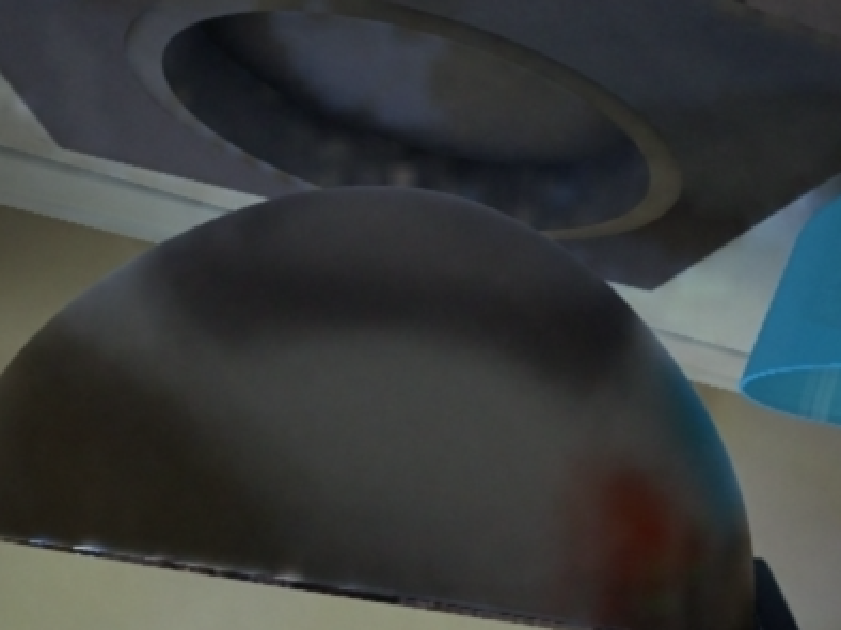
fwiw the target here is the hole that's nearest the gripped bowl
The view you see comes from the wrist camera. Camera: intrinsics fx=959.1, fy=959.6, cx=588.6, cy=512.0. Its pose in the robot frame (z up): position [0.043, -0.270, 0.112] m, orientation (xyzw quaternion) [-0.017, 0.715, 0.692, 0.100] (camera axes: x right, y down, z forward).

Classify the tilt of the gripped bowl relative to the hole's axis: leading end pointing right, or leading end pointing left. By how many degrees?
Right, 1°

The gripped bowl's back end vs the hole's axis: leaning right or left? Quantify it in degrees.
Left, 1°

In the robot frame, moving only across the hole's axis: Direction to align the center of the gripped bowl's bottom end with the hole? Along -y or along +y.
-y

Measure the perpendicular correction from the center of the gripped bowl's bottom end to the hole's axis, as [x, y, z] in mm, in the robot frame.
[6.7, -2.4, 0.0]

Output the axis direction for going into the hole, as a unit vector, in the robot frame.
[0.00, 0.00, -1.00]

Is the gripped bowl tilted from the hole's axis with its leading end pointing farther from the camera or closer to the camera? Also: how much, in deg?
Farther, 6°

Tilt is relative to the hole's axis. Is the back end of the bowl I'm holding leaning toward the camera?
Yes.

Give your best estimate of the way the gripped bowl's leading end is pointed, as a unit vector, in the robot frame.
[0.02, 0.11, -0.99]

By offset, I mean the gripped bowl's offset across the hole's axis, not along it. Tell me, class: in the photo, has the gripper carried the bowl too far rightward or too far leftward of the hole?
It has carried it too far rightward.

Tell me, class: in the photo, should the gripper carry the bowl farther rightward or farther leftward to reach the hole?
It should carry it farther leftward.

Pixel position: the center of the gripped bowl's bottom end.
(444, 236)

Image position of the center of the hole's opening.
(417, 145)

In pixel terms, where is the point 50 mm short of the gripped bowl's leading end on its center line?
(388, 522)

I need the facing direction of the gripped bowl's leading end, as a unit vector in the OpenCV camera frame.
[0.16, -0.98, 0.14]

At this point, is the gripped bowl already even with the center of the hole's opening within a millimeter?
No

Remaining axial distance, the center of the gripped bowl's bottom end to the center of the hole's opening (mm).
14.0 mm

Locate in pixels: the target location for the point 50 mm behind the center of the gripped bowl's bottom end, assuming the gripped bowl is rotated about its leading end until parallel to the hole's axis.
(394, 524)

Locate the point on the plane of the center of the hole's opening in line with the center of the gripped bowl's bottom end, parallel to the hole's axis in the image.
(458, 156)

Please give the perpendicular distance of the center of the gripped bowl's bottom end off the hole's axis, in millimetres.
7.1 mm

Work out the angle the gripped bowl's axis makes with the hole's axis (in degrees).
6°
